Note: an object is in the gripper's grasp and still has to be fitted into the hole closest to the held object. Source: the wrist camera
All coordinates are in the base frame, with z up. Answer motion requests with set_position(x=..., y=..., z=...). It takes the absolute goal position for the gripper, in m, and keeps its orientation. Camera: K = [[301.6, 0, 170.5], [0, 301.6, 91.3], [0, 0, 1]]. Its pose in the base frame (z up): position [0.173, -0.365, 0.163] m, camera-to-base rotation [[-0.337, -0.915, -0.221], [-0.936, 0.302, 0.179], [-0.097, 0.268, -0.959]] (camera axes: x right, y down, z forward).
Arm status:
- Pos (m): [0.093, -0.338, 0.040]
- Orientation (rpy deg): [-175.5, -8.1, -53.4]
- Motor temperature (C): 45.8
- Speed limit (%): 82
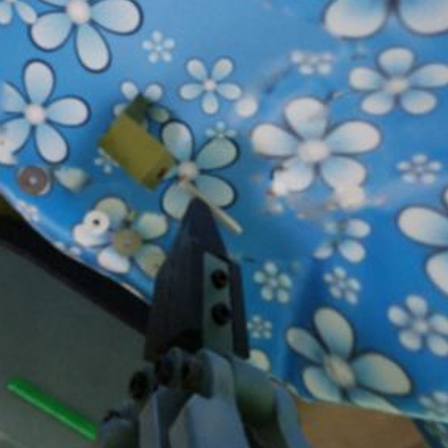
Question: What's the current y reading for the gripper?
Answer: -0.338
